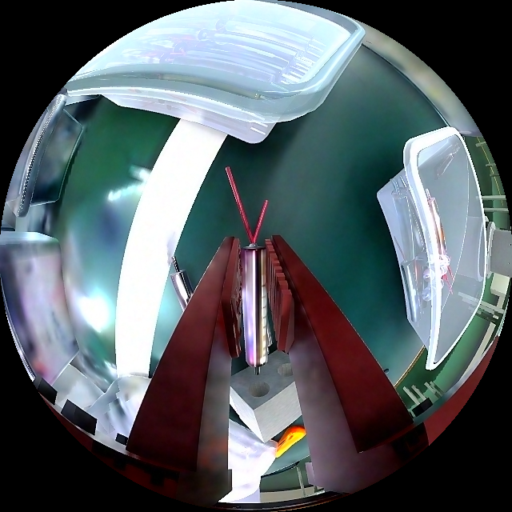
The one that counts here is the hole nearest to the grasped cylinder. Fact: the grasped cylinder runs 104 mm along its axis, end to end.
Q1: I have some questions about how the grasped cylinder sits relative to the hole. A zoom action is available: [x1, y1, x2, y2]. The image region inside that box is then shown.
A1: [200, 320, 300, 420]
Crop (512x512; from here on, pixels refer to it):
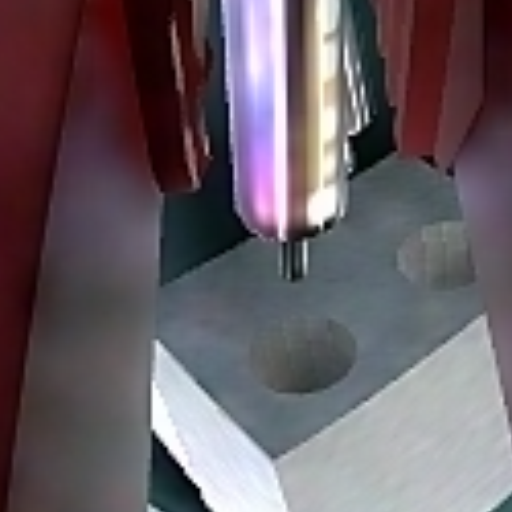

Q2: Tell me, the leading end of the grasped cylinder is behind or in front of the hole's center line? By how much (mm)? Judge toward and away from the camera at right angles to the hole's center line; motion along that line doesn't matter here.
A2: 2.4 mm behind

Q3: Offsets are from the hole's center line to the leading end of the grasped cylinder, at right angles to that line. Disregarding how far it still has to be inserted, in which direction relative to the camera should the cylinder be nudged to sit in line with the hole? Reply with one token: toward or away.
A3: toward

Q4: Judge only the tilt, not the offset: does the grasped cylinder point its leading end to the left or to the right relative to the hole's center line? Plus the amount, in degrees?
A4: 6 degrees left

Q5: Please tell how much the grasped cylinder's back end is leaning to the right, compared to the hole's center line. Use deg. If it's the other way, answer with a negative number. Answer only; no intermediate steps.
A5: 6
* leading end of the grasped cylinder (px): (293, 274)
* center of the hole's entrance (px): (302, 353)
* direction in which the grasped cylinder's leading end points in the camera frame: [0.03, 0.99, 0.14]
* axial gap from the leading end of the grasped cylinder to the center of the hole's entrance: 12.1 mm
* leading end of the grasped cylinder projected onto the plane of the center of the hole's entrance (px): (306, 338)
